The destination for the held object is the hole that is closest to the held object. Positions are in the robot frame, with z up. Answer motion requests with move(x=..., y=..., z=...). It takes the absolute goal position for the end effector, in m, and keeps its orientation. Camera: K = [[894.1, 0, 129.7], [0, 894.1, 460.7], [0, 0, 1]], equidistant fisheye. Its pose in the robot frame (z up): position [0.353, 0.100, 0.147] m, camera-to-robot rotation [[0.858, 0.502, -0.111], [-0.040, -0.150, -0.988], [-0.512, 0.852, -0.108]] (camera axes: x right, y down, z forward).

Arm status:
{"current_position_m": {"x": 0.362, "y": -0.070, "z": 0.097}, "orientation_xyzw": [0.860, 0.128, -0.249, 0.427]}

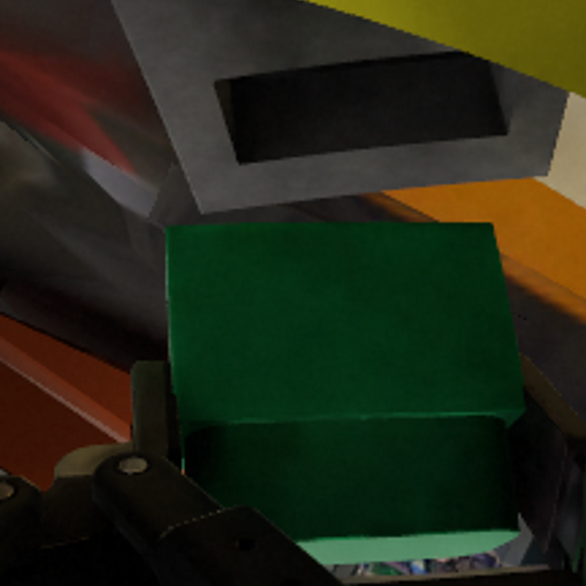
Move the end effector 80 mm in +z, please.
move(x=0.362, y=-0.070, z=0.177)

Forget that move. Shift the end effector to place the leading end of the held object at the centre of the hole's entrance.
move(x=0.355, y=-0.072, z=0.057)
